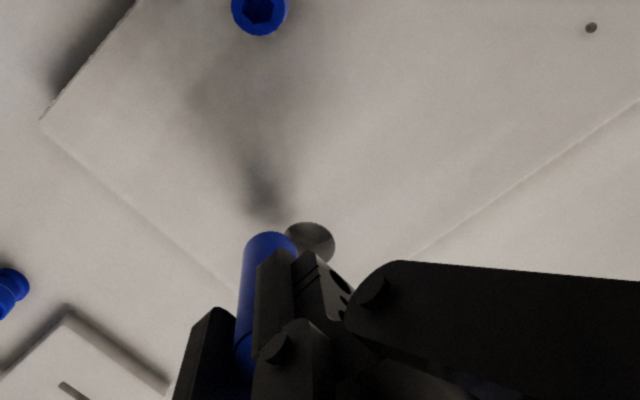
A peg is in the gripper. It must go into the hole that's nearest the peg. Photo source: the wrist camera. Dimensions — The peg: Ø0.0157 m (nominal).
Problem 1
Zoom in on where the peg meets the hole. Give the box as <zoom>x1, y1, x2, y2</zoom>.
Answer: <zoom>160, 130, 360, 330</zoom>
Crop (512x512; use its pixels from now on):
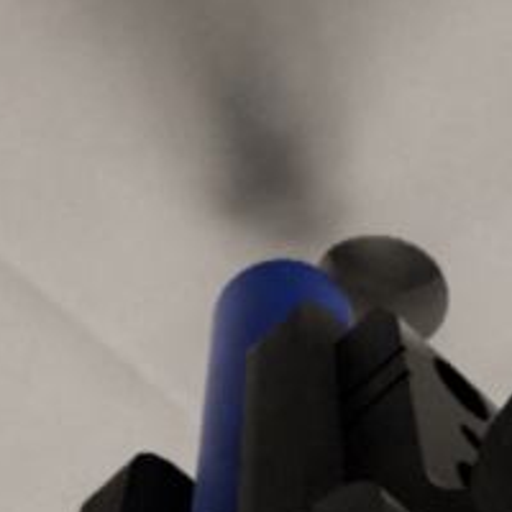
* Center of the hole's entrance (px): (378, 295)
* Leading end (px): (282, 321)
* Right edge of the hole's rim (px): (446, 311)
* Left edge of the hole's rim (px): (309, 280)
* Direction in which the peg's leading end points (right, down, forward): [-0.09, -0.34, 0.94]
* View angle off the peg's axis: 25.6 degrees
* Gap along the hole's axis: 11 mm
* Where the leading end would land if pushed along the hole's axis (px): (298, 267)
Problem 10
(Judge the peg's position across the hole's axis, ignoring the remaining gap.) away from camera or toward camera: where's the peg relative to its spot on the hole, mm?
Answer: toward camera, 1 mm
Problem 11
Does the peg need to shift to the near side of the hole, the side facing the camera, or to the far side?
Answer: far
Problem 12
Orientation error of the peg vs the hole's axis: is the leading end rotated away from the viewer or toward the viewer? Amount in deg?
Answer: 10.4 degrees away
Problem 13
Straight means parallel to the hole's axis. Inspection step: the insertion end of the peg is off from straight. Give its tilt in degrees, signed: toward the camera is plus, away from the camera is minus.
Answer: -10.4°
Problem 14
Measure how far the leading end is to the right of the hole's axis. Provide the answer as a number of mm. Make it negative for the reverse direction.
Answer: -10
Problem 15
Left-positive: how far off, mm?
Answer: 10 mm
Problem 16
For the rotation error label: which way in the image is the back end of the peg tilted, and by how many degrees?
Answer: Right, 7.5°
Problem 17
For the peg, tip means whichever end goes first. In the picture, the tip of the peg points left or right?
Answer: left
